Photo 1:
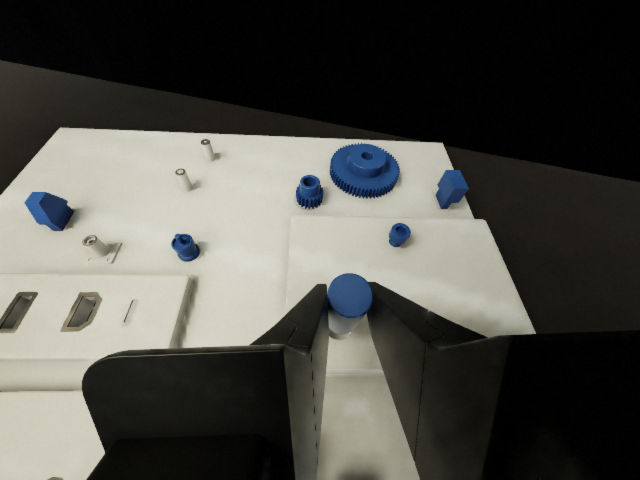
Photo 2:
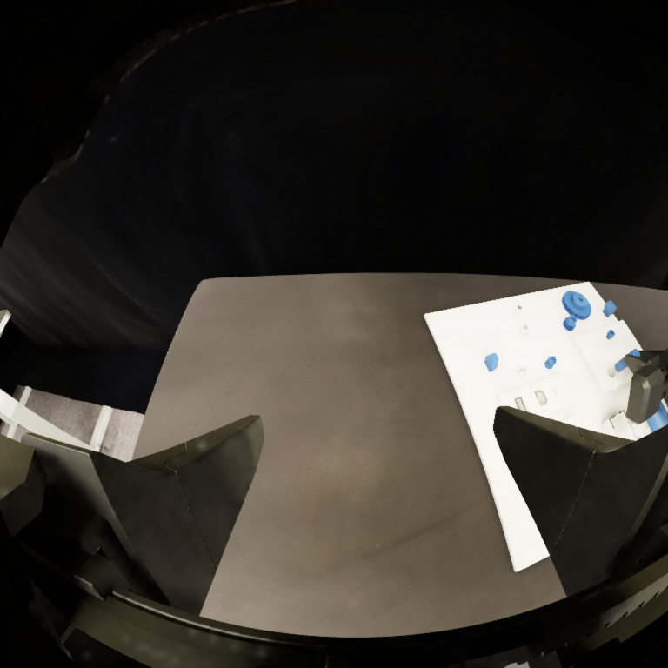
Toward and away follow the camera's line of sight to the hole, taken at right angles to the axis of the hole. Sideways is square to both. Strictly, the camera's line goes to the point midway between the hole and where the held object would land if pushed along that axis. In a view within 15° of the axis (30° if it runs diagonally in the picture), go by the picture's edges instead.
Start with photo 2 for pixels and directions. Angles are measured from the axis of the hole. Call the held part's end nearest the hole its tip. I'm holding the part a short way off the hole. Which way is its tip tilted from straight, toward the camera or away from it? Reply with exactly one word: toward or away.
away
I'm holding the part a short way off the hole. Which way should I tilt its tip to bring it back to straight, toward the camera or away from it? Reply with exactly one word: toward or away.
toward
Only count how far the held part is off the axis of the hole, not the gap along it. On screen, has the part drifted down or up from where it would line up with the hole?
Down
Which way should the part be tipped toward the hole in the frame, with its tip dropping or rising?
dropping
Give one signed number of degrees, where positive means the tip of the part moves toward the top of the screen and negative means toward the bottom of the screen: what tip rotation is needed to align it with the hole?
-7
